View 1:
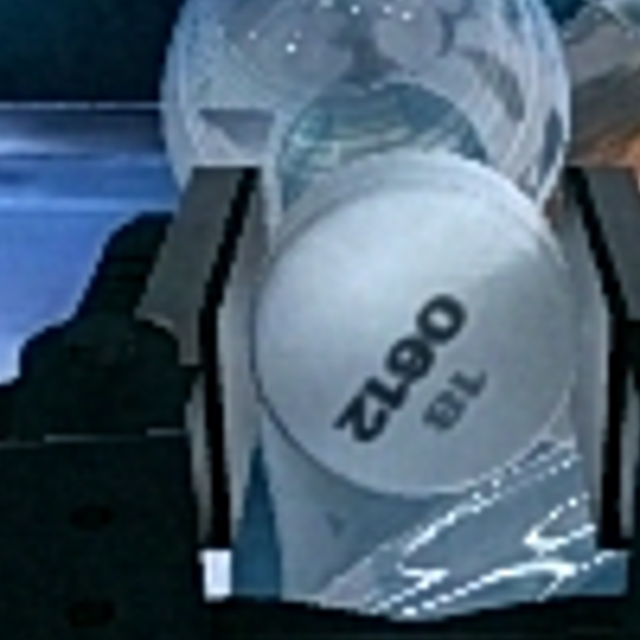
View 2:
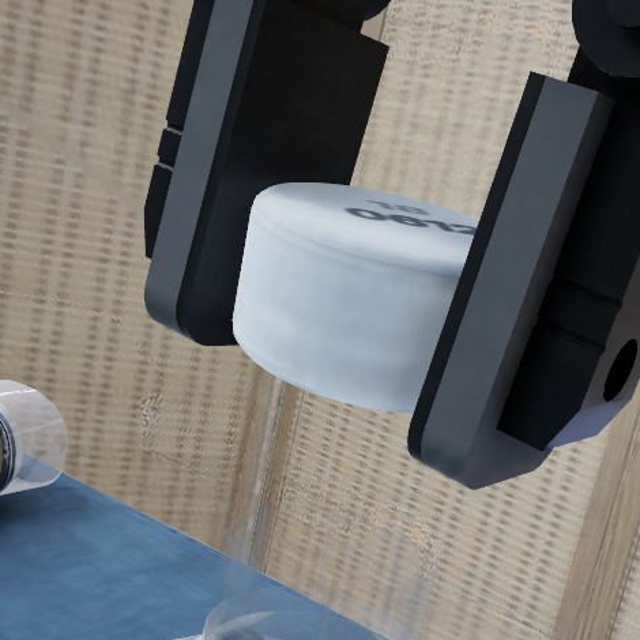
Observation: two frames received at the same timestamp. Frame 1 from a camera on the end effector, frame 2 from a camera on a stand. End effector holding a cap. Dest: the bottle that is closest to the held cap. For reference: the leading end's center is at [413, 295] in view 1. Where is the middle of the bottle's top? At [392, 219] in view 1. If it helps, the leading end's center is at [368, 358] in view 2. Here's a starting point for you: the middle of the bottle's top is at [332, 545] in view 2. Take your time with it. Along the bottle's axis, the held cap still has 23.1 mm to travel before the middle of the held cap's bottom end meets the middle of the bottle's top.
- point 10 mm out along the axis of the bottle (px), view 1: [400, 250]
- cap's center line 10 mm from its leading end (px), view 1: [413, 327]
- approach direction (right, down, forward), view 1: [-0.12, -0.25, 0.96]
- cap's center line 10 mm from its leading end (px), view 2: [387, 273]
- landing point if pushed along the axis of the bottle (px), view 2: [330, 545]
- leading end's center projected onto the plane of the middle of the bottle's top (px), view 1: [393, 216]
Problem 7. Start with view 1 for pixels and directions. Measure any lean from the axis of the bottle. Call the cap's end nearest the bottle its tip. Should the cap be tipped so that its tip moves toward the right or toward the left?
Its tip should move toward the left.
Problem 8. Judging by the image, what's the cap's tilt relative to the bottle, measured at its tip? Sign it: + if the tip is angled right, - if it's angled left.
4°
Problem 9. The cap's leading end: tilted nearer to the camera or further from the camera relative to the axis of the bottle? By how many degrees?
6 degrees further
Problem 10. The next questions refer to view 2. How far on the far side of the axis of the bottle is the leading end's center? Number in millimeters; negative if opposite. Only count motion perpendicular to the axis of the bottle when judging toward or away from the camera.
-0.2
